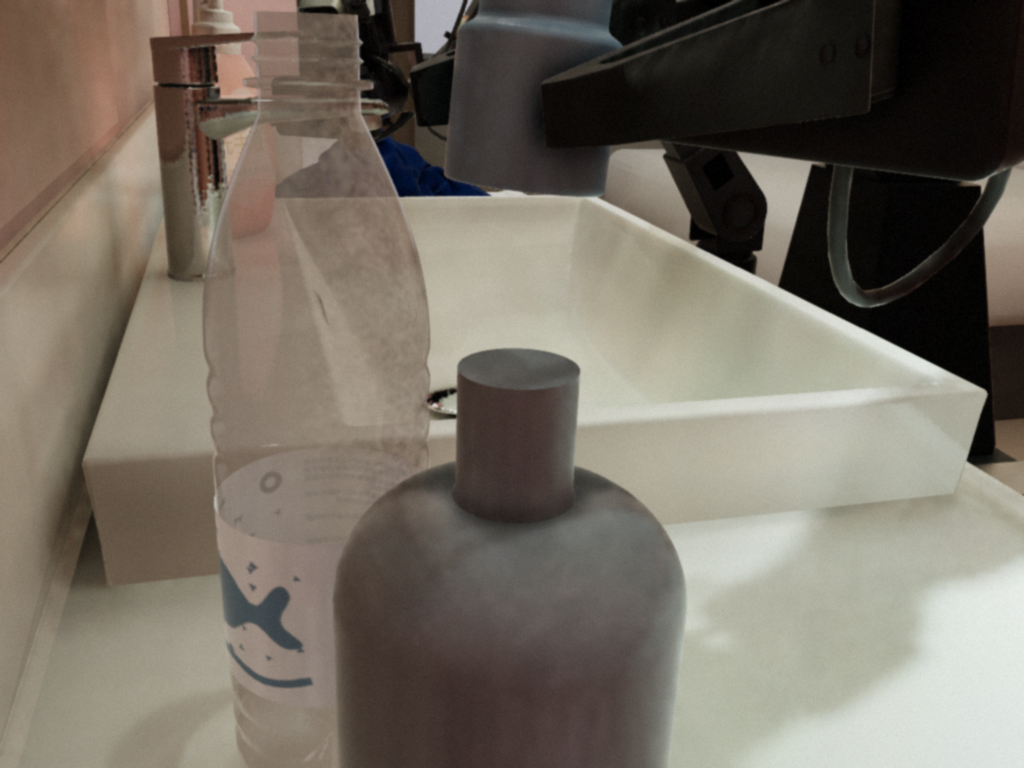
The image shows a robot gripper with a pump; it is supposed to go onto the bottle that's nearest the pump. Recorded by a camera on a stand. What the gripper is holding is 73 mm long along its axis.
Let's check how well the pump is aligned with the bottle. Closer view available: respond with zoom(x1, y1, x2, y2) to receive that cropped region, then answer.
zoom(330, 0, 840, 510)
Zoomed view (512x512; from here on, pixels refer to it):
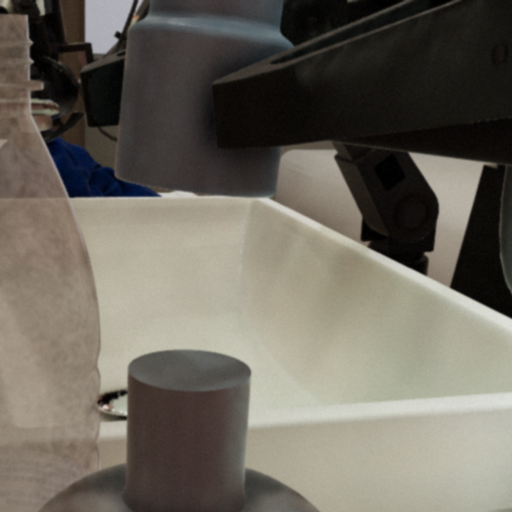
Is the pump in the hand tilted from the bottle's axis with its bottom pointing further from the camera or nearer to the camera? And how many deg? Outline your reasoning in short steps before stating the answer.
If it were straight, the pump would be seen about 81° from end-on
It's seen about 86° from end-on
Its top leans 86 - 81 = 5° further from the camera, so its bottom points nearer to the camera
=> Nearer, 5 degrees
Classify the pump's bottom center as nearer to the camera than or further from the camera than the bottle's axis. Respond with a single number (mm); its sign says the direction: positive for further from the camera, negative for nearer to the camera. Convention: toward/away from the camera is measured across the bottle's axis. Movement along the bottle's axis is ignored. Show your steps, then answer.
Bottom at (194, 187), bottle at (189, 369)
Gap along the axis ≈ 33.9 mm
Pushed straight on, it lands at (187, 362)
Its miss has a component of 6.7 px further from the camera
Scale that way ≈ 1.72 px/mm
Offset = 6.7 / 1.72 = 3.9 mm
=> 3.9
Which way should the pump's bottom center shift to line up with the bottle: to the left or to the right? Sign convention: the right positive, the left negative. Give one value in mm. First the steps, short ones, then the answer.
Bottom at (194, 187), bottle at (189, 369)
Gap along the axis ≈ 33.9 mm
Pushed straight on, it lands at (187, 362)
Its miss has a component of 1.9 px to the left
Scale that way ≈ 5.18 px/mm
Offset = 1.9 / 5.18 = 0.4 mm
=> 0.4
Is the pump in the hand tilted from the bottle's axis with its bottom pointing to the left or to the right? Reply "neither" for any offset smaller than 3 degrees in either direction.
Left
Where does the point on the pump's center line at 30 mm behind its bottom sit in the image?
(215, 12)
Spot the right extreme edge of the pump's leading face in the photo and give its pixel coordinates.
(274, 196)
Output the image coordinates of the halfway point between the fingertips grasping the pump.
(156, 103)
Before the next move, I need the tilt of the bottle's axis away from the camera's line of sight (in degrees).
70 degrees
